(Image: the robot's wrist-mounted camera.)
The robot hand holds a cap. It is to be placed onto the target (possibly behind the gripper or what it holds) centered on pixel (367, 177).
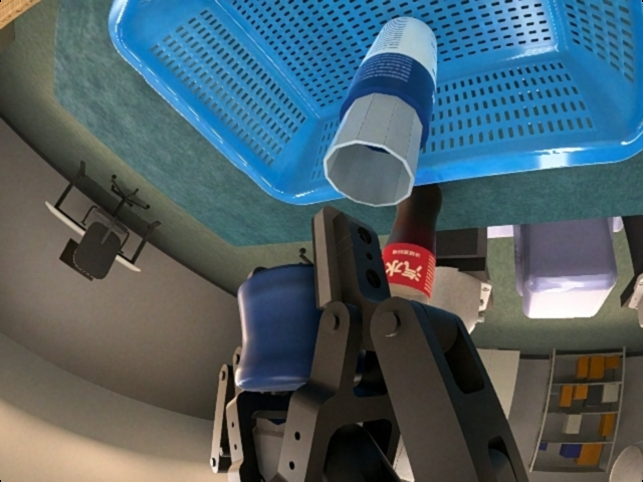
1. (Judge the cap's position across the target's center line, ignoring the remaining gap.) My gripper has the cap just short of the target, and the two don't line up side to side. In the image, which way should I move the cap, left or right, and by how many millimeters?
Right, 12.0 mm
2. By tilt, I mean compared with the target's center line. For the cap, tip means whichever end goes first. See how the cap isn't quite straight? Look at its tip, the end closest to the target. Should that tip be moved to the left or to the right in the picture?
Right
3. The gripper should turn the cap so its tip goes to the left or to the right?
So the tip goes to the right.
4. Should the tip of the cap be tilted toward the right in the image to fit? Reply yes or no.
yes
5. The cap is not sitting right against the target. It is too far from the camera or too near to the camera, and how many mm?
Too far from the camera, by 21.0 mm.
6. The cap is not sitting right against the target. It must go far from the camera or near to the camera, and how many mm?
Near to the camera, by 21.0 mm.
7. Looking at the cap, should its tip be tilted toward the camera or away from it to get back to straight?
toward
